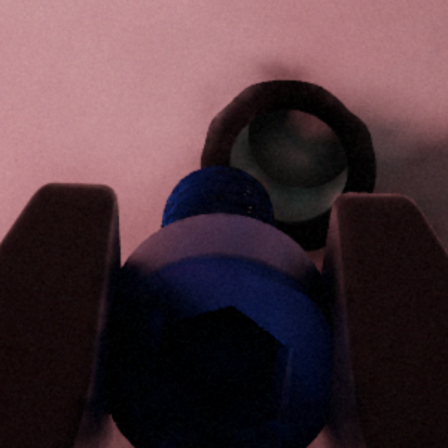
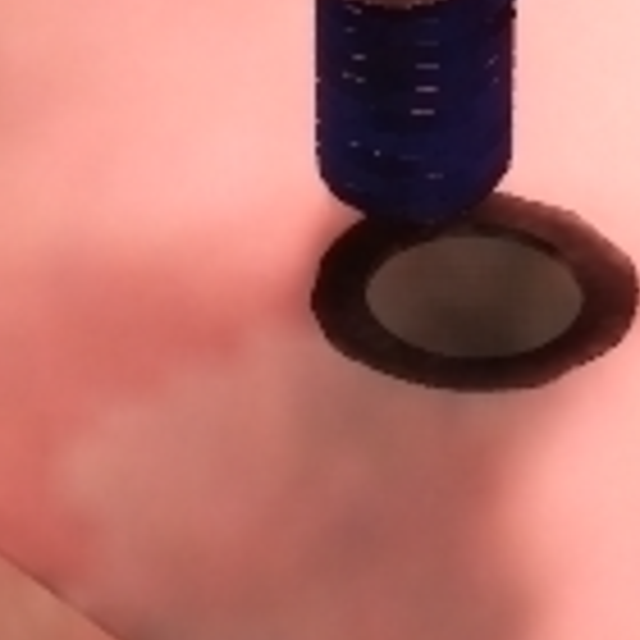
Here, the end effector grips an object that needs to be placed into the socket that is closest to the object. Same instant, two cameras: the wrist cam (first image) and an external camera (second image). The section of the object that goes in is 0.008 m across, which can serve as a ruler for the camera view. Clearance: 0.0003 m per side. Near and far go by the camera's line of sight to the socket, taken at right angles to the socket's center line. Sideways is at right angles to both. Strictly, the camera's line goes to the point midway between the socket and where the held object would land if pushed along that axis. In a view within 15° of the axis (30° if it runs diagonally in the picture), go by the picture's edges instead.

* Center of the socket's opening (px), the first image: (287, 167)
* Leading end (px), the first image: (218, 216)
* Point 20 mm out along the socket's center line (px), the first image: (248, 254)
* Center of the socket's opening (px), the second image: (474, 288)
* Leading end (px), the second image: (414, 155)
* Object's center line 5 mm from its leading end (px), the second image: (414, 69)
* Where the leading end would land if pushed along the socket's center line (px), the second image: (413, 211)
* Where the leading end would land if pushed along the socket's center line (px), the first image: (225, 205)
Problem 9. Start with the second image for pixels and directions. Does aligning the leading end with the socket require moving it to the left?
No
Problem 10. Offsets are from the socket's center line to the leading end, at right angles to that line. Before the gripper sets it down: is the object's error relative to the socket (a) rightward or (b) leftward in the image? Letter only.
b
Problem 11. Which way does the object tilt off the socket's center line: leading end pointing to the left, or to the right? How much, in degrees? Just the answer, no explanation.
1 deg right
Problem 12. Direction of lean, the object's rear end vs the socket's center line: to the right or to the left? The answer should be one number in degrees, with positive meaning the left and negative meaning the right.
1
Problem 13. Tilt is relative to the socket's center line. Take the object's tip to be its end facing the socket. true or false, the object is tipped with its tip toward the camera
false
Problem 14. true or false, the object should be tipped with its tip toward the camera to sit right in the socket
true
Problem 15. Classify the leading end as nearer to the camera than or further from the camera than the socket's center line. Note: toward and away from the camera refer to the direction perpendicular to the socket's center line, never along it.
Further
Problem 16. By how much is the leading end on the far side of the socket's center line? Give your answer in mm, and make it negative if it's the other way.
5
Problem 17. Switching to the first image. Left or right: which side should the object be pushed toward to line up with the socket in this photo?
right
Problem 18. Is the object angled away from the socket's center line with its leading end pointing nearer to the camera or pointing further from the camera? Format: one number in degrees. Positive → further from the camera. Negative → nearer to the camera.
5
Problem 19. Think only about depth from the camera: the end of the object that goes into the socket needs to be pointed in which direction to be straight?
Toward the camera
